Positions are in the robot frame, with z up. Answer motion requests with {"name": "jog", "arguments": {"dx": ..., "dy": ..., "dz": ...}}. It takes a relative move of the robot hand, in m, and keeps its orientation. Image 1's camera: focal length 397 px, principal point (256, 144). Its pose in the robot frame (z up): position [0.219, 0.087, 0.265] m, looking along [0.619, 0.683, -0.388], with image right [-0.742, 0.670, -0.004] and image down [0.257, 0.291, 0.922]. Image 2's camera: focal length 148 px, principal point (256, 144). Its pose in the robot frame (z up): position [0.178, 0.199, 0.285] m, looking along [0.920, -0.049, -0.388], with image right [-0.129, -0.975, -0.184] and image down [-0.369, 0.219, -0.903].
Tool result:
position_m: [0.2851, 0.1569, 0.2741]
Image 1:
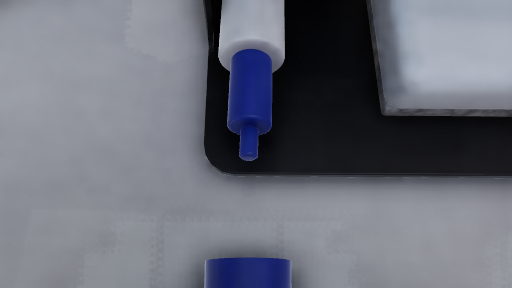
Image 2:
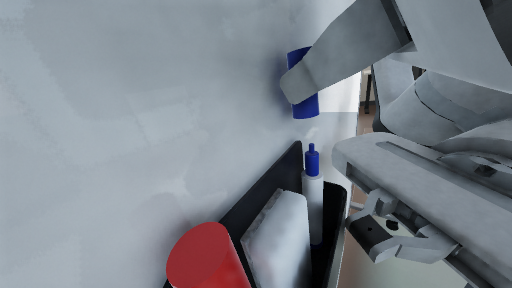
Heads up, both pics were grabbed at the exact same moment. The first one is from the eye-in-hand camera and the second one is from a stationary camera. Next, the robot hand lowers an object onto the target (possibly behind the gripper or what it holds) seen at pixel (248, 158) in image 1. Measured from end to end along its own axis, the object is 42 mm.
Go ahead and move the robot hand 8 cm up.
{"name": "jog", "arguments": {"dx": 0.0000, "dy": 0.0000, "dz": 0.0800}}
